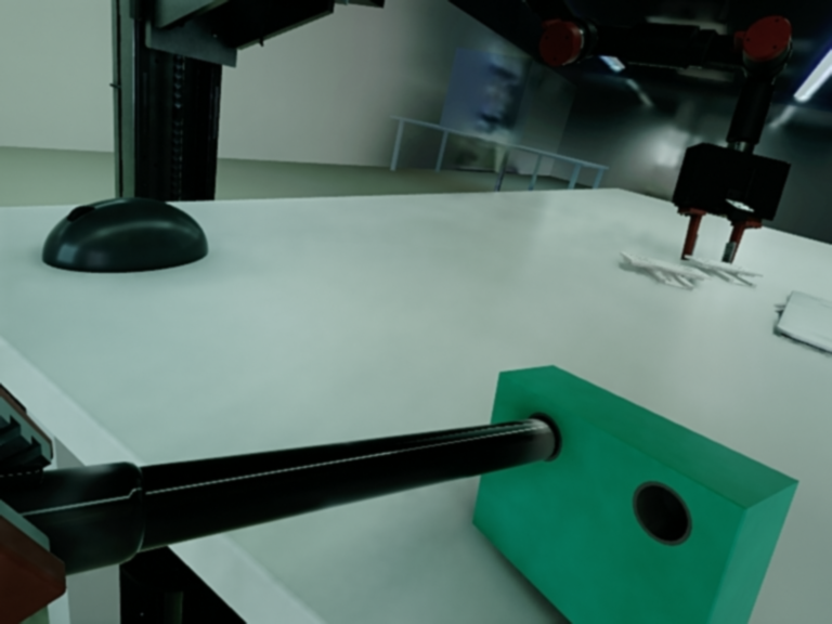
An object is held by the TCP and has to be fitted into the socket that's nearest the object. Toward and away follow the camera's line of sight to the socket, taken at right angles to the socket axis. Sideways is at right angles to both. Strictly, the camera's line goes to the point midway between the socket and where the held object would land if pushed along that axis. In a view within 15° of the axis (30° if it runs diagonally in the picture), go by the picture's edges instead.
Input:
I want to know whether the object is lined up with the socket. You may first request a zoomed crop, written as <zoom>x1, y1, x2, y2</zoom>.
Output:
<zoom>420, 310, 640, 530</zoom>
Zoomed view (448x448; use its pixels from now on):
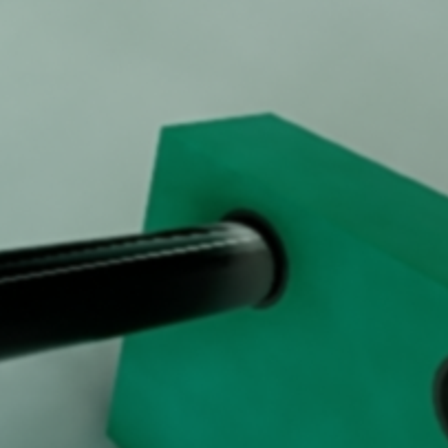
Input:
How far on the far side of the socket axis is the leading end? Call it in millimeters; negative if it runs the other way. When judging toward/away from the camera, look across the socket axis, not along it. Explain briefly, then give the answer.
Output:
Leading end at (243, 263), socket at (249, 258)
Gap along the axis ≈ 6.4 mm
Pushed straight in, it lands at (276, 255)
Its miss has a component of 27.3 px closer to the camera
Scale that way ≈ 5.36 px/mm
Offset = 27.3 / 5.36 = 5.1 mm
=> -5.1
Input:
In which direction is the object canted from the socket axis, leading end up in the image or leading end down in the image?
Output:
Down
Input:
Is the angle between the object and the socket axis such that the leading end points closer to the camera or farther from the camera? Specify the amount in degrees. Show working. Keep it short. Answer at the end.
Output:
If it were straight, the object would be seen about 45° from end-on
It's seen about 35° from end-on
Its tail end leans 45 - 35 = 10° closer to the camera, so its leading end points farther from the camera
=> 10 degrees farther
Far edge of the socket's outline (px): (220, 265)
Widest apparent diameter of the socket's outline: 89 px
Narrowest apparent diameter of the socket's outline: 61 px
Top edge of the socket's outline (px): (236, 216)
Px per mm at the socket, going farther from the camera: 5.2
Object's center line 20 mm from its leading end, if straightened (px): (127, 291)
